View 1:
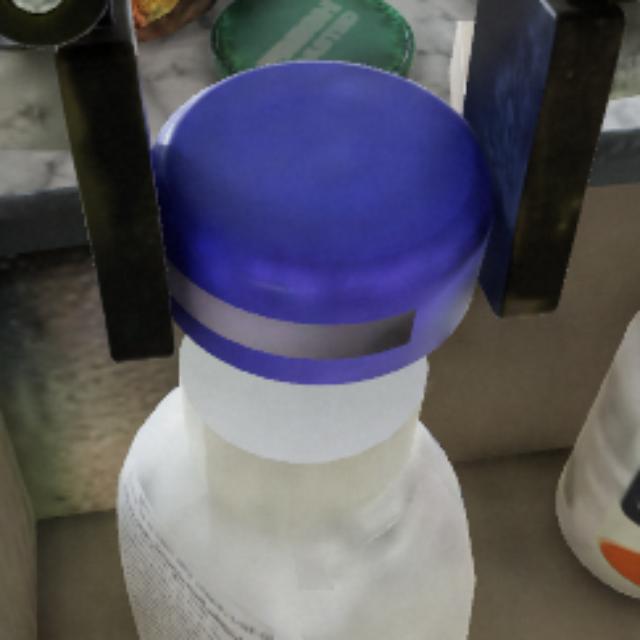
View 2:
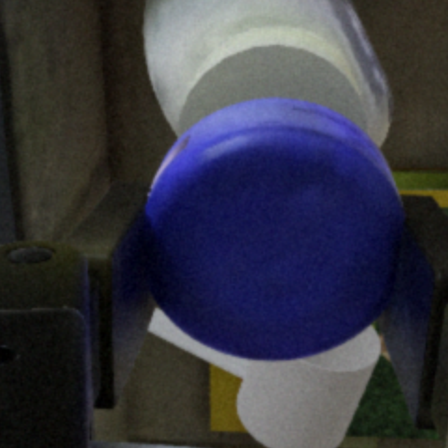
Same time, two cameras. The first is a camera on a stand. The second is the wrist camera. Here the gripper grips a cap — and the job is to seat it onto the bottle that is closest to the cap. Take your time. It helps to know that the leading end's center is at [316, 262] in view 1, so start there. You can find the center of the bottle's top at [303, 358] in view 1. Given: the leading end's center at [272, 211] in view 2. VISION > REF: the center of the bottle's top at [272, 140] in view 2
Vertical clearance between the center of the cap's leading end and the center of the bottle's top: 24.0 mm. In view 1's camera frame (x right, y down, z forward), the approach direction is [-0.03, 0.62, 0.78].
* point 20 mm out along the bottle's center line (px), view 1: [309, 263]
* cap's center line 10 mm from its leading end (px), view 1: [321, 203]
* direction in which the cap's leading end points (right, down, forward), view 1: [-0.04, 0.61, 0.79]
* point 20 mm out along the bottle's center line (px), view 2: [272, 181]
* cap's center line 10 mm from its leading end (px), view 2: [272, 240]
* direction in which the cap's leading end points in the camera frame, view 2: [0.05, -0.50, 0.87]
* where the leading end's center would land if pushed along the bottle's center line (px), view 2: [271, 158]
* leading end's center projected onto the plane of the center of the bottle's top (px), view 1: [308, 378]
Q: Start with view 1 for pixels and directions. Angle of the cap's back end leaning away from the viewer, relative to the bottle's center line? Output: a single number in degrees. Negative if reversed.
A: -1
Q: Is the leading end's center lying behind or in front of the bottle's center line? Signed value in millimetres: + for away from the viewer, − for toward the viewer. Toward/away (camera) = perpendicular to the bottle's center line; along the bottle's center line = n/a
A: -4
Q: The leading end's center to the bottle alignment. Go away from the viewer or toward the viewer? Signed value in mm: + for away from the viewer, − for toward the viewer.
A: +4
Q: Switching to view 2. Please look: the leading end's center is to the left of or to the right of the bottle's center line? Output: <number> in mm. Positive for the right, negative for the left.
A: 0
